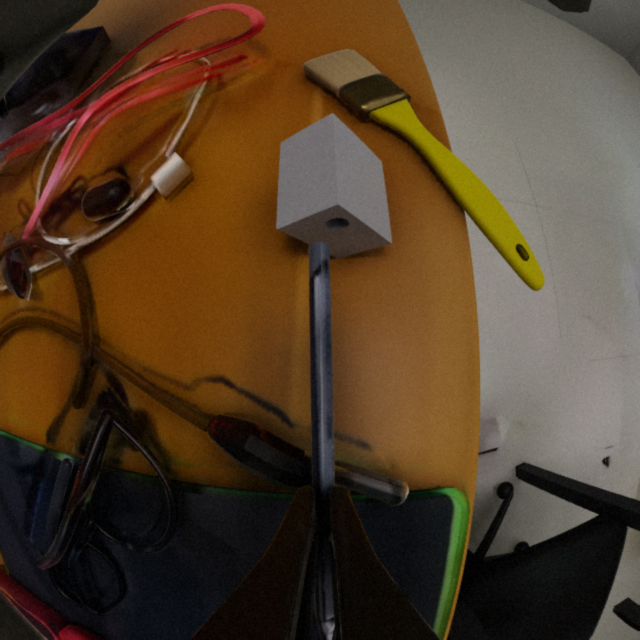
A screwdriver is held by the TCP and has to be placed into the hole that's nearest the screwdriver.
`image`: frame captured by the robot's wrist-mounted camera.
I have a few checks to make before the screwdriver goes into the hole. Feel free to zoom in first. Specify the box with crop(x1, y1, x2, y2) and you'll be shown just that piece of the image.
crop(230, 190, 360, 320)
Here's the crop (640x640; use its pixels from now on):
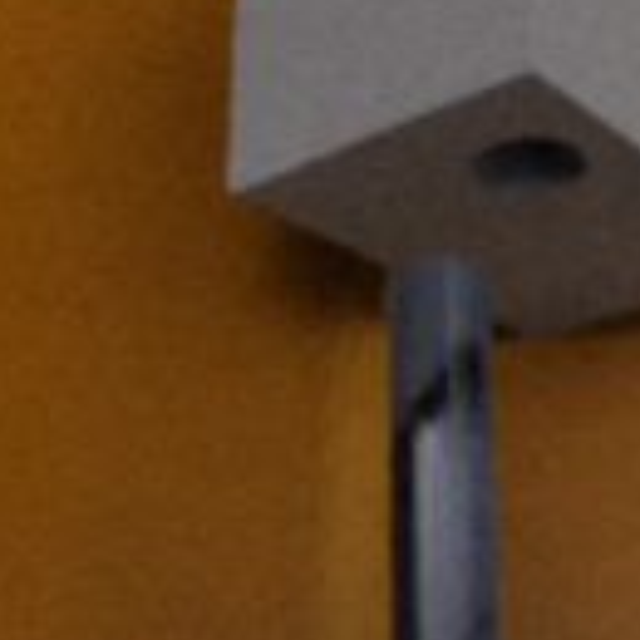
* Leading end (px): [437, 278]
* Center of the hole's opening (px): [529, 166]
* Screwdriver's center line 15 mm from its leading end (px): [442, 483]
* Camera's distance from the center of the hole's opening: 11.5 cm
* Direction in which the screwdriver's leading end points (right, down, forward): [-0.02, -0.98, 0.19]
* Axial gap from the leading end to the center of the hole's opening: 10 mm
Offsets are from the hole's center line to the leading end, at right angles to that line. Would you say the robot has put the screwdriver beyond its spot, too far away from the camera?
No
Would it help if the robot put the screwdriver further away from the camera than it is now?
Yes
